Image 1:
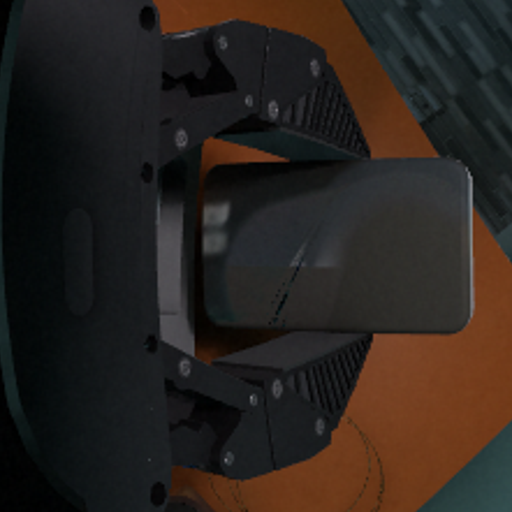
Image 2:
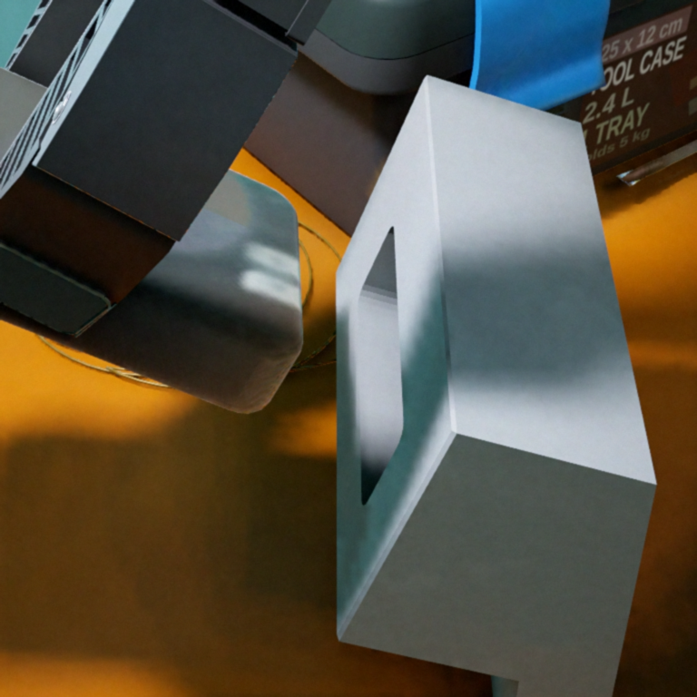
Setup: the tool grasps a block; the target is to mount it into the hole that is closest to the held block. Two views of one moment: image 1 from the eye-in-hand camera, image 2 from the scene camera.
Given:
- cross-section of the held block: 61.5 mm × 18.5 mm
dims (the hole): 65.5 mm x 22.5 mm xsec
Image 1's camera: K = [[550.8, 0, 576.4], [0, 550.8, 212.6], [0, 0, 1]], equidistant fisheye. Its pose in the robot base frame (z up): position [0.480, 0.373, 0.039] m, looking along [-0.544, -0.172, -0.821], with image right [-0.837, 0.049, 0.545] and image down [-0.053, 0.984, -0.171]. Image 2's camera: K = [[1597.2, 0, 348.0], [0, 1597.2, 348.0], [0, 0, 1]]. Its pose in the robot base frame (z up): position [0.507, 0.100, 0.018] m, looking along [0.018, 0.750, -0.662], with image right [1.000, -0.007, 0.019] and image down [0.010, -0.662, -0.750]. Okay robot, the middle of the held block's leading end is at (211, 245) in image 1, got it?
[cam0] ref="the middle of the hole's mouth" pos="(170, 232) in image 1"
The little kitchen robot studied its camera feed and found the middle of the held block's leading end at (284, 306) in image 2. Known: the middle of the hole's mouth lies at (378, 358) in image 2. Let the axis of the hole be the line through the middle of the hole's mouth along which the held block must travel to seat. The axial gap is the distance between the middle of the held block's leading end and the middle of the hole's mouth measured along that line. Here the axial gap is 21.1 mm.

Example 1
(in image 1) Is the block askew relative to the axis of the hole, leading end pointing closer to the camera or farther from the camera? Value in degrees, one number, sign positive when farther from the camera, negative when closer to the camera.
9

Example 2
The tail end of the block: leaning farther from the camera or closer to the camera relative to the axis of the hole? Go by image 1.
Closer

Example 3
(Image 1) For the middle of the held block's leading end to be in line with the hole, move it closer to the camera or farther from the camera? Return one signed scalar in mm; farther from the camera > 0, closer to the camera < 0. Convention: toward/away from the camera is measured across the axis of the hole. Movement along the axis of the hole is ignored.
3

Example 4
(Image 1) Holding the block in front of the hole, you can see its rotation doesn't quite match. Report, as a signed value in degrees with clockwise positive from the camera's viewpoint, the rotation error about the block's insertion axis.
-7 degrees

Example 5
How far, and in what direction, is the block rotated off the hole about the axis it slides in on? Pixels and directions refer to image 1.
7 degrees counterclockwise

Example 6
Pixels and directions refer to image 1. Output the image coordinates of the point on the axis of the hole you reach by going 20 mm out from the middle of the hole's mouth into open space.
(212, 233)

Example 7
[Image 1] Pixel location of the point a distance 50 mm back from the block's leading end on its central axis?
(324, 246)

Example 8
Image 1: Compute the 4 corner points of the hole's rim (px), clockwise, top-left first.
(166, 146), (187, 161), (180, 314), (155, 314)

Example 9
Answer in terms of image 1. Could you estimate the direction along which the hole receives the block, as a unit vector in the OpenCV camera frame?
[-0.97, 0.00, -0.25]

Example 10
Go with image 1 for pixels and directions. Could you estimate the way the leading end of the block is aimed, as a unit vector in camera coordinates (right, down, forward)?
[-0.99, 0.01, -0.10]

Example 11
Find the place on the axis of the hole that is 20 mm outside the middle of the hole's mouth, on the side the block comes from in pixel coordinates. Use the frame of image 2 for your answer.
(285, 333)

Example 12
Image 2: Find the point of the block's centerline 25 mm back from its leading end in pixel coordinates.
(171, 258)

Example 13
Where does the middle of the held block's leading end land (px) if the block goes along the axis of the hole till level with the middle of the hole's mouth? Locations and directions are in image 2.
(382, 332)

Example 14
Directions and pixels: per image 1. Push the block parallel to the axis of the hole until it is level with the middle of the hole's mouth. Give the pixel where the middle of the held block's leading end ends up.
(167, 244)

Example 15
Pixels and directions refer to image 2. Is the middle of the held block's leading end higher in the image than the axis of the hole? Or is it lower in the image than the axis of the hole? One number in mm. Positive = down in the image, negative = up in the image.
-5

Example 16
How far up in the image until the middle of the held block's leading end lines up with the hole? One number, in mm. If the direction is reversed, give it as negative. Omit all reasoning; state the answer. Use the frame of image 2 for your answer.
-5
